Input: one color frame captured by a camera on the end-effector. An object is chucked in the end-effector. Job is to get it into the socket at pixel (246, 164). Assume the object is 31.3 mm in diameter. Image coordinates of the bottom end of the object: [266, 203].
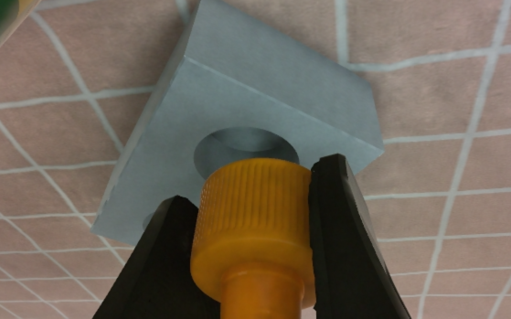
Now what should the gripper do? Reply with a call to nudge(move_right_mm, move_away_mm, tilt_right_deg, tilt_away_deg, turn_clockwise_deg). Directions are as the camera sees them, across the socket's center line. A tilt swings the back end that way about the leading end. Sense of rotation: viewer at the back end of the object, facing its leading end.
nudge(-6.1, 16.4, 1, 4, 0)
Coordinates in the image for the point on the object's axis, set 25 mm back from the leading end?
[259, 307]
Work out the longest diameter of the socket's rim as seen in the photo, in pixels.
106 px
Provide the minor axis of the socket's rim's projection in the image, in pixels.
67 px
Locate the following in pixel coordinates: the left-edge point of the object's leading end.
[200, 197]
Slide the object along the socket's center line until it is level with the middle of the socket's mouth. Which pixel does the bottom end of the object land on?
[269, 128]
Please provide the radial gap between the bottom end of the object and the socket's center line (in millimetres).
17.5 mm
